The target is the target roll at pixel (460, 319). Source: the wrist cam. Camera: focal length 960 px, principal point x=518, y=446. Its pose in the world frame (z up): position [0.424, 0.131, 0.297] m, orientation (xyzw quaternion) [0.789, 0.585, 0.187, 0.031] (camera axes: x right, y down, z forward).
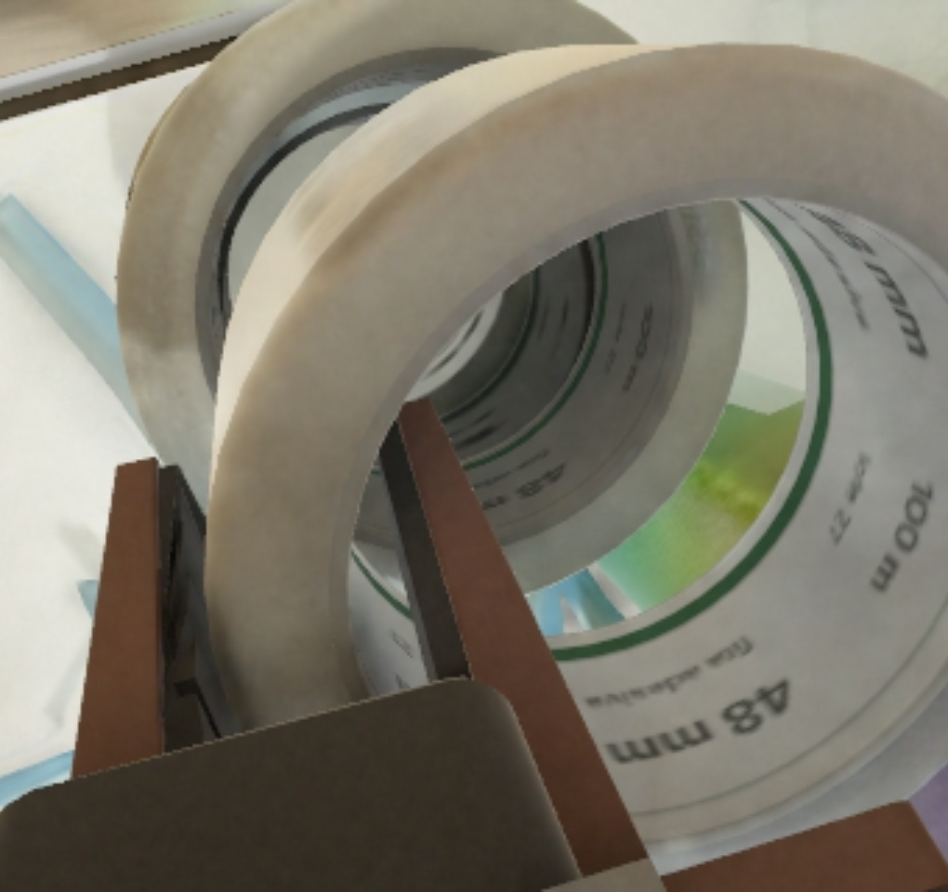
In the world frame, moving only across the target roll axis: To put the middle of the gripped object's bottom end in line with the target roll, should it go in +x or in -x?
-x
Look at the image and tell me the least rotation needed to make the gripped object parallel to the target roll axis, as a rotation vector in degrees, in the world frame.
[-2, -6, 0]
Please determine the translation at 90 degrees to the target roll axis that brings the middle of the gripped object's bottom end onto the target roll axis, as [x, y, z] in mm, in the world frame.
[-15.1, -9.6, 0.0]
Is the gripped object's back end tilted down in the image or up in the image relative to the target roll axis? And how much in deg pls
Down, 6 deg
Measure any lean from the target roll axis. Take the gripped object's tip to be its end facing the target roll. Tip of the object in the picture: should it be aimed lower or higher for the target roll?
lower
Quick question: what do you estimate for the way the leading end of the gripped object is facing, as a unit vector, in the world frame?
[-0.10, 0.03, -0.99]
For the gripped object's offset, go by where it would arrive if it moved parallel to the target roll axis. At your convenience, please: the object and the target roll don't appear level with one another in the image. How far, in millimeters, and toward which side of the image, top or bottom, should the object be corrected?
Toward the top, 12 mm
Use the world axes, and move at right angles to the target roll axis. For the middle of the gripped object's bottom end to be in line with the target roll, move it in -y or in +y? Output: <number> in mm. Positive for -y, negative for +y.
10
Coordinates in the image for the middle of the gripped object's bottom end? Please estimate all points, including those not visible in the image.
x=576, y=417
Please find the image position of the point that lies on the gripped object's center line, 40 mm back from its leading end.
x=684, y=536
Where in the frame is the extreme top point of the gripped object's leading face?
x=596, y=45
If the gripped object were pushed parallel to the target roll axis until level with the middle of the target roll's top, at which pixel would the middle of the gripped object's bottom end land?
x=535, y=385
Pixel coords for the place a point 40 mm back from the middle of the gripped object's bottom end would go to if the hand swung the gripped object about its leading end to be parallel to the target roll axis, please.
x=687, y=501
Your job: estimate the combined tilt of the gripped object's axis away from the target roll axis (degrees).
6 deg
